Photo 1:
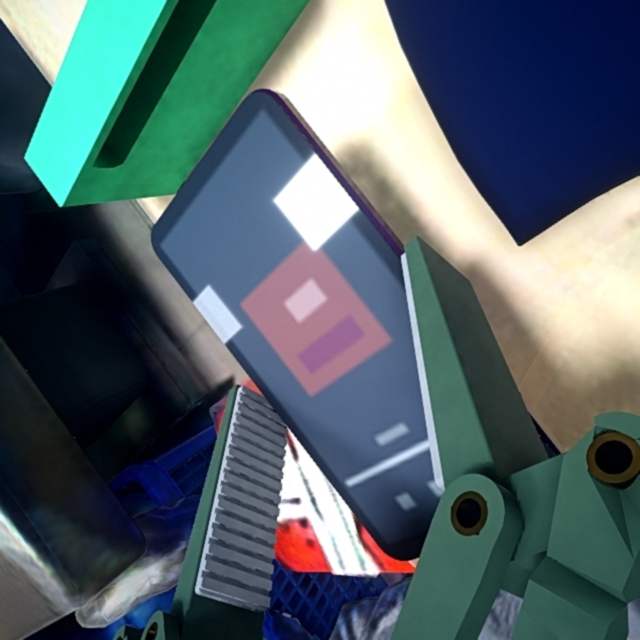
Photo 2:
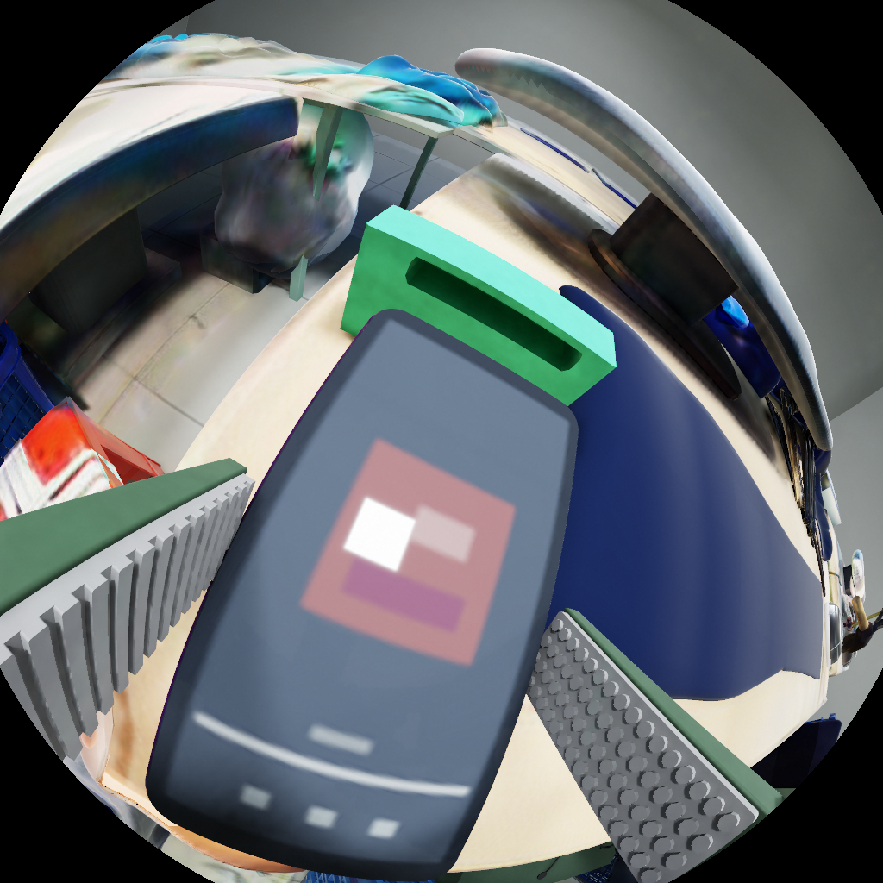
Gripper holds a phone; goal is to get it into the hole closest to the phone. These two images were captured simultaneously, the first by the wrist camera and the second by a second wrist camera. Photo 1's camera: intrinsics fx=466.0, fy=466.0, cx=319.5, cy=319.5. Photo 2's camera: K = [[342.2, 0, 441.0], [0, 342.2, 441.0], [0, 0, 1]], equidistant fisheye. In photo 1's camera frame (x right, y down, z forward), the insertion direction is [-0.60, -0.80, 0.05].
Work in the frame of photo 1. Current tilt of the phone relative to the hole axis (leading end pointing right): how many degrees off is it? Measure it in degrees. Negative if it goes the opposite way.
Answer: -0.6
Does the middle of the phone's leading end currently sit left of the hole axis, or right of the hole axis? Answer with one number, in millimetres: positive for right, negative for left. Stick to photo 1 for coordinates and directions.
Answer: -3.3
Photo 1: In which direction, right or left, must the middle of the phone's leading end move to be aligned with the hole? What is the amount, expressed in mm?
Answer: 3.3 mm right
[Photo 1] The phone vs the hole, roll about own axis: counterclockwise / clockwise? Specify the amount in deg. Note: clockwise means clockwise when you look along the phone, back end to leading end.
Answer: 0.8° clockwise
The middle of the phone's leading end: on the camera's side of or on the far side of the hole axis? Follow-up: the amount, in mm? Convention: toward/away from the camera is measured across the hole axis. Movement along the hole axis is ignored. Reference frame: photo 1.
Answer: 5.5 mm to the camera's side
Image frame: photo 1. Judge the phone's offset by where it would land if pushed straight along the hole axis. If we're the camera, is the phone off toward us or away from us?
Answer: toward us
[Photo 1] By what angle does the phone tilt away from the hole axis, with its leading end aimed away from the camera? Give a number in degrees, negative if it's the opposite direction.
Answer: -1.0
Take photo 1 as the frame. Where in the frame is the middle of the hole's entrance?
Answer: [151, 86]
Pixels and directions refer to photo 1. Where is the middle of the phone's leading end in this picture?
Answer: [199, 166]
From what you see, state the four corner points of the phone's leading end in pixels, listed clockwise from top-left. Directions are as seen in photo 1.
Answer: [249, 84], [265, 87], [161, 228], [145, 231]
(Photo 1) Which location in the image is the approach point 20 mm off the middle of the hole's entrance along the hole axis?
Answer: [184, 130]
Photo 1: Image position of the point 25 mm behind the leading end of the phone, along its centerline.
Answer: [245, 225]
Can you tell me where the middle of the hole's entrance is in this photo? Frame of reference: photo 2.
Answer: [496, 315]
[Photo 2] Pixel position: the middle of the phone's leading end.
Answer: [485, 362]
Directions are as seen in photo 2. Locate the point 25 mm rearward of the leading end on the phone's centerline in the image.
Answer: [464, 422]
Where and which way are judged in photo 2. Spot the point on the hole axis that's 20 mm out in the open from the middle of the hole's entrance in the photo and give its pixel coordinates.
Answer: [485, 344]
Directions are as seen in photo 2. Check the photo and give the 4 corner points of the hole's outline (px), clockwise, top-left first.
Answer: [413, 255], [585, 355], [565, 373], [402, 281]
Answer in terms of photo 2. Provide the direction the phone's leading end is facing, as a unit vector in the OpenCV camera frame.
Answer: [0.31, -0.80, 0.52]
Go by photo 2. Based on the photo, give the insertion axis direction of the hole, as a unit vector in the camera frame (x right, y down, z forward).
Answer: [0.30, -0.79, 0.53]
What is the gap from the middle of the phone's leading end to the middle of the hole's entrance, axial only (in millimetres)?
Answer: 36.0
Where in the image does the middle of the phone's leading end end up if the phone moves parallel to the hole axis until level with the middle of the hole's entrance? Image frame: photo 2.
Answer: [504, 305]
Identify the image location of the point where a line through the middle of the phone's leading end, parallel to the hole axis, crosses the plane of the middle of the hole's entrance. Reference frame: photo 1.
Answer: [136, 83]
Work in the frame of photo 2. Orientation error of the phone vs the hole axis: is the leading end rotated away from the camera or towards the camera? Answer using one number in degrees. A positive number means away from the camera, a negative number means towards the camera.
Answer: -1.1
